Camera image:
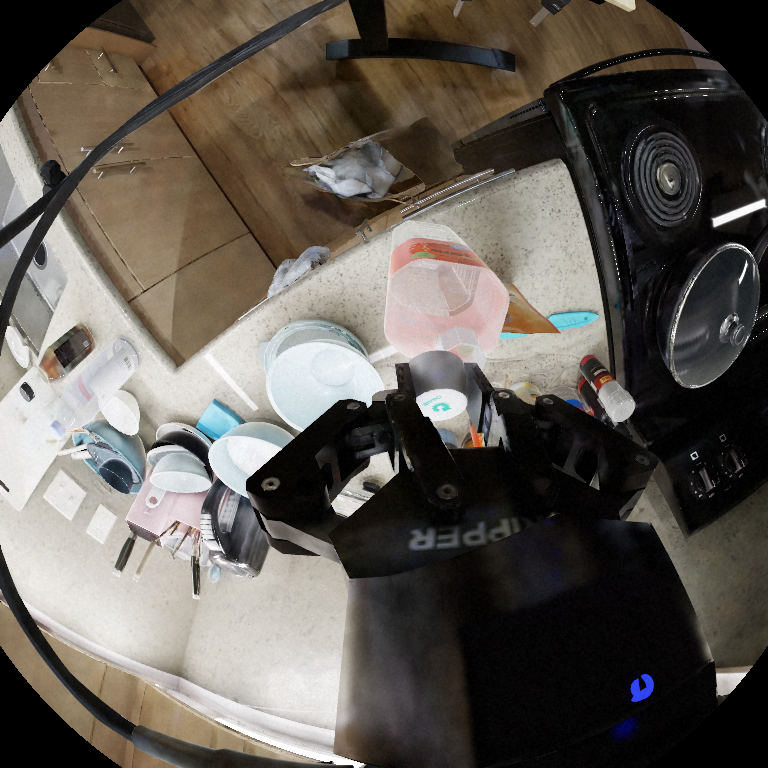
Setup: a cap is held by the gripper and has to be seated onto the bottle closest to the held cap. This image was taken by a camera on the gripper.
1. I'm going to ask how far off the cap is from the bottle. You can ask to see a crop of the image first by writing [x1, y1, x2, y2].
[340, 270, 530, 460]
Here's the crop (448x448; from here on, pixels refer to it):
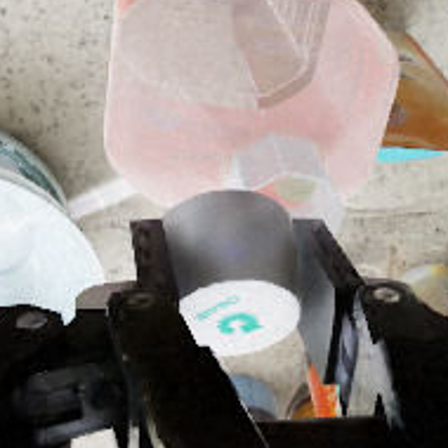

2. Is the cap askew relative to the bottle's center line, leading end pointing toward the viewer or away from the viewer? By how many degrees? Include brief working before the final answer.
If it were straight, the cap would be seen about 35° from end-on
It's seen about 51° from end-on
Its rear end leans 51 - 35 = 16° away from the viewer, so its leading end points toward the viewer
Answer: Toward, 16 degrees

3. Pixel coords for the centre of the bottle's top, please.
(289, 219)

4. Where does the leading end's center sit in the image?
(222, 237)

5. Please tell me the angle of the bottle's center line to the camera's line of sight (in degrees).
35 degrees

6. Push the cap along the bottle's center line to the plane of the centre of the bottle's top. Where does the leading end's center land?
(220, 224)

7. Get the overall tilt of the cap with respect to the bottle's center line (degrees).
16 degrees
